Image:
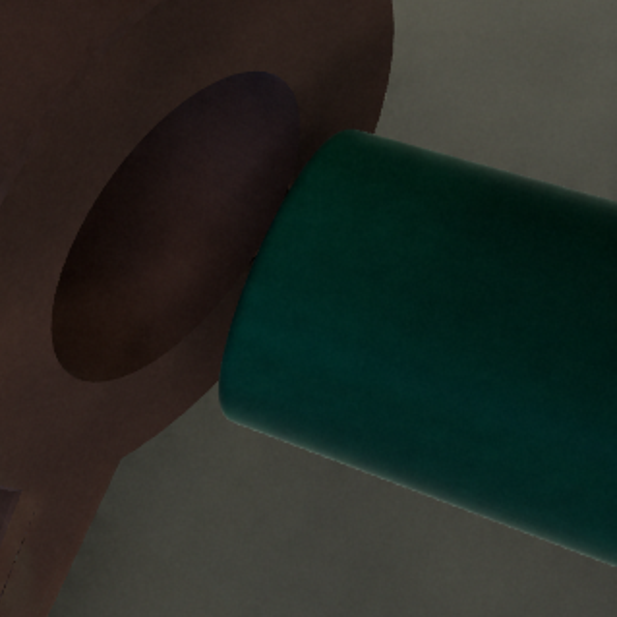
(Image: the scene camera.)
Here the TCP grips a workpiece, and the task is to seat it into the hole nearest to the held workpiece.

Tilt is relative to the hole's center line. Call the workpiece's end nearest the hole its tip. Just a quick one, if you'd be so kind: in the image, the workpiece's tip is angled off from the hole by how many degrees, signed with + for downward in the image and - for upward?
+12°
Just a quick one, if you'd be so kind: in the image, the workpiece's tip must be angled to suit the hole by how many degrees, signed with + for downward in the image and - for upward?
-12°
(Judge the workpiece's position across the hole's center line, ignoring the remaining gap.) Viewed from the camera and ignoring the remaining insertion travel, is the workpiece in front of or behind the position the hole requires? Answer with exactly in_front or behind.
behind
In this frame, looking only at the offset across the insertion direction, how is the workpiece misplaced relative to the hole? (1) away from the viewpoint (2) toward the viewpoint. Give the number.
1
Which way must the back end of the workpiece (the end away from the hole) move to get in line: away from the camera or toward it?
Toward it
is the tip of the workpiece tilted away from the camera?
no
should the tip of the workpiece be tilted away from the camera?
yes
